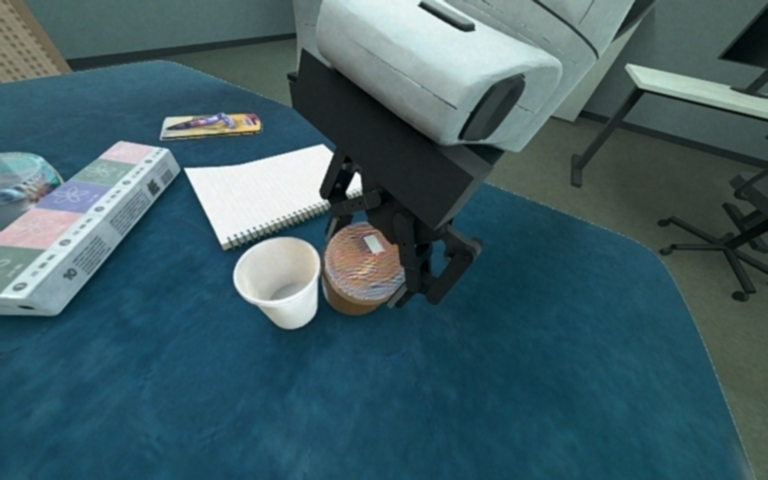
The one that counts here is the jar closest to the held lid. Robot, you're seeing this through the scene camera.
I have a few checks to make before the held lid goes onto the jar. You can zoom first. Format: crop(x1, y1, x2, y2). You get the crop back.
crop(310, 200, 460, 350)
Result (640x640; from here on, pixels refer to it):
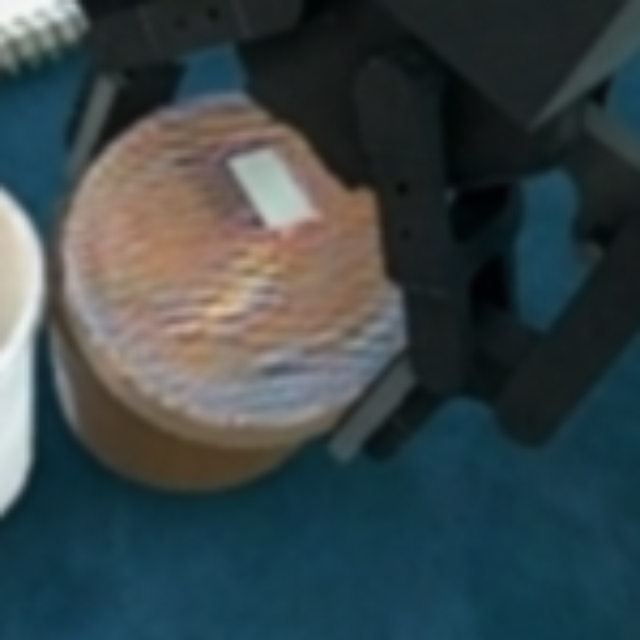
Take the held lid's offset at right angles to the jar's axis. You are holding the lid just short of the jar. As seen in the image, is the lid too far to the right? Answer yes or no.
Yes
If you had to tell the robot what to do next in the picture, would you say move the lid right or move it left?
I'd say move it left.
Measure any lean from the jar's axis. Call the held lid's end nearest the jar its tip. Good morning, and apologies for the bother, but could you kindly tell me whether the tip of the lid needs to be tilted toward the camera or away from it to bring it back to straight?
Toward
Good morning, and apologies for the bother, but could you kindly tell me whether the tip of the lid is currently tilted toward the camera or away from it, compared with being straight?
Away
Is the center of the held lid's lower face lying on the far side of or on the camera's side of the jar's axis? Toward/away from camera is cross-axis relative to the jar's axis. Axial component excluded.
camera's side
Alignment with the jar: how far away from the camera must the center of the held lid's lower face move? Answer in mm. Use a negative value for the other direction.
16
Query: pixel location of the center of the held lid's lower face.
(245, 272)
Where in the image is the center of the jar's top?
(201, 241)
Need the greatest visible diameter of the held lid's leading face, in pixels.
354
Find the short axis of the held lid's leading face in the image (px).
323
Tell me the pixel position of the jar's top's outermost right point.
(351, 252)
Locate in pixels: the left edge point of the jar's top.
(48, 230)
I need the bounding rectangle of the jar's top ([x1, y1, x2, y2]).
[50, 134, 347, 370]
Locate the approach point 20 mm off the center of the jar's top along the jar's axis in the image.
(204, 190)
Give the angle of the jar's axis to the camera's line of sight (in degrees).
37.8
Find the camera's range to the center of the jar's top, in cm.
26.8 cm
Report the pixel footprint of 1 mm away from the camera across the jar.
3.1
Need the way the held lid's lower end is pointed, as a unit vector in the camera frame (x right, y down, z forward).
[-0.16, 0.49, 0.86]
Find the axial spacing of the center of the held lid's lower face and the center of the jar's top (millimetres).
10
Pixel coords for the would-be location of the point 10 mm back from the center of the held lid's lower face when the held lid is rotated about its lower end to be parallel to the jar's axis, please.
(248, 246)
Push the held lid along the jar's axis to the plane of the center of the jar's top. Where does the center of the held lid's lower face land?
(242, 296)
